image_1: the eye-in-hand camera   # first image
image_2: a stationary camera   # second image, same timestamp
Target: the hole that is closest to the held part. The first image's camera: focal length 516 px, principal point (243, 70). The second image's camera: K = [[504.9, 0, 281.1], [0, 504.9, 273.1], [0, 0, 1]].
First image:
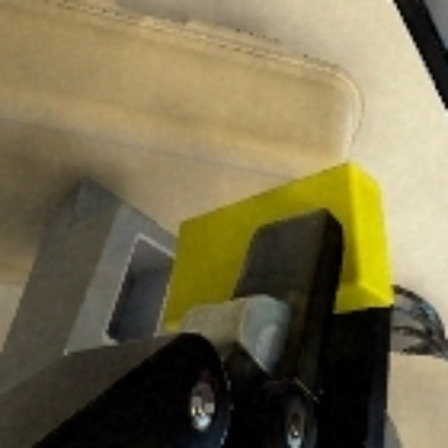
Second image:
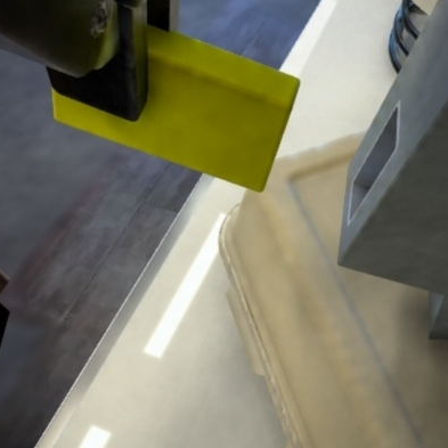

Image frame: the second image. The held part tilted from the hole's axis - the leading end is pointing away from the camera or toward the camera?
Toward

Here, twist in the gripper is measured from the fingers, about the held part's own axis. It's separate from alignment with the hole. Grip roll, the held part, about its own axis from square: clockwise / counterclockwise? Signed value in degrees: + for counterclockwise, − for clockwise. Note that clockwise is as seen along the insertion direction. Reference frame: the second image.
17

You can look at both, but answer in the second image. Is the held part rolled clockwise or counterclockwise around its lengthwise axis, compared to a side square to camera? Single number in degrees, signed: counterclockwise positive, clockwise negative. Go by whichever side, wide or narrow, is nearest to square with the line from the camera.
-36

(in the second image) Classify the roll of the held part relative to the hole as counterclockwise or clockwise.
Counterclockwise

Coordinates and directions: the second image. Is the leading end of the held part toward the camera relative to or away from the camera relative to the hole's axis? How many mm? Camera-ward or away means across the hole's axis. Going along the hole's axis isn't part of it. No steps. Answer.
Toward, 4.2 mm

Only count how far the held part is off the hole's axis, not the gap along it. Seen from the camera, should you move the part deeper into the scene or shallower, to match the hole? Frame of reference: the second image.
Deeper
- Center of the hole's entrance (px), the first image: (143, 293)
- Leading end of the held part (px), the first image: (188, 279)
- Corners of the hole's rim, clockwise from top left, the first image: (138, 236), (175, 259), (148, 357), (104, 335)
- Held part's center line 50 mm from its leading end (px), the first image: (340, 237)
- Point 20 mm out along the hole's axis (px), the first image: (184, 279)
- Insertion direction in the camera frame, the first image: [-0.71, 0.45, 0.55]
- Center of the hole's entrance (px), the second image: (371, 167)
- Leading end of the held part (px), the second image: (281, 139)
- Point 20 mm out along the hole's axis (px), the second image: (303, 146)
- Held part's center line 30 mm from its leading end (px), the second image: (171, 99)
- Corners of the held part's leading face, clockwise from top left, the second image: (302, 77), (293, 107), (262, 195), (272, 165)
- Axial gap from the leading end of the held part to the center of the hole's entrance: 26.5 mm
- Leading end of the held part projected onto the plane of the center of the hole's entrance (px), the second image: (375, 168)
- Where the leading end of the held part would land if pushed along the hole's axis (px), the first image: (132, 298)

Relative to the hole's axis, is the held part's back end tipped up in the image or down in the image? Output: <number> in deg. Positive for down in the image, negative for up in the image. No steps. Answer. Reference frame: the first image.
3

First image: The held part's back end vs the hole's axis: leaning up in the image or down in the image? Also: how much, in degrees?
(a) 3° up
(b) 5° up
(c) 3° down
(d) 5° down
c
